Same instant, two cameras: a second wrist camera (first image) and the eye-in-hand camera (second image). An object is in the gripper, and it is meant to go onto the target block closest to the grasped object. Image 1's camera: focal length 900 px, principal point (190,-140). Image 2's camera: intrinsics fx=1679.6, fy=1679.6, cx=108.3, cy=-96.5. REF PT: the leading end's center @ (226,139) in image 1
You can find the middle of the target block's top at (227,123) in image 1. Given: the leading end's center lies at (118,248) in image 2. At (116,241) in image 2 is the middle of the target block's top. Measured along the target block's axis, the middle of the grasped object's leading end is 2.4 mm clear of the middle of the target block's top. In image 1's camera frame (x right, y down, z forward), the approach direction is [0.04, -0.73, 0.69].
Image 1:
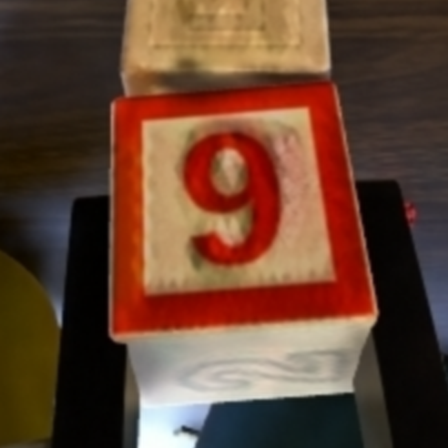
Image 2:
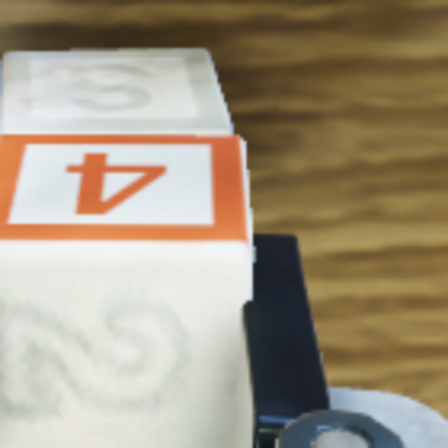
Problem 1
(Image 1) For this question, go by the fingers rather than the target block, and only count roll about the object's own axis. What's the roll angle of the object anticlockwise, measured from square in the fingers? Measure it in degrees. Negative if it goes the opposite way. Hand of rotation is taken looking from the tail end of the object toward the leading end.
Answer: 2

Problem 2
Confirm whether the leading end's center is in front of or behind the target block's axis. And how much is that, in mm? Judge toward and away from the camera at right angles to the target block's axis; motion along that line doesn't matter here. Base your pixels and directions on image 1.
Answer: 0.3 mm behind

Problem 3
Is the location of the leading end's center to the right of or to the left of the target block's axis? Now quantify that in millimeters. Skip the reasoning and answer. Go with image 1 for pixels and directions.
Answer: 0.1 mm left

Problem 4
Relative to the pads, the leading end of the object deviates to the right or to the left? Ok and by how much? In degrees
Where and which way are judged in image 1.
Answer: 0 deg

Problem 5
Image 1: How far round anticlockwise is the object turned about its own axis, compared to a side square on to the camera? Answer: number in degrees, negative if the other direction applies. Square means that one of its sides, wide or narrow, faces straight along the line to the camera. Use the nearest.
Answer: 0

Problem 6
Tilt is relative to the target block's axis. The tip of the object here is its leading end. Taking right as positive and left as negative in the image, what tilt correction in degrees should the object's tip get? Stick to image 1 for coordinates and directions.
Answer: 5°
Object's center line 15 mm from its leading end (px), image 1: (234,245)
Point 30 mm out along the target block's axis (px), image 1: (223,351)
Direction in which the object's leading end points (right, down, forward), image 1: [-0.05, -0.72, 0.70]
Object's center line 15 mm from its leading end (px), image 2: (114,307)
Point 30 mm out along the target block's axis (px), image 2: (132,364)
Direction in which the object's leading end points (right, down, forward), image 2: [0.04, -0.24, 0.97]
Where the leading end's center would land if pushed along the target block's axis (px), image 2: (117,239)
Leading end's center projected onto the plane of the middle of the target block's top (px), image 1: (226,124)
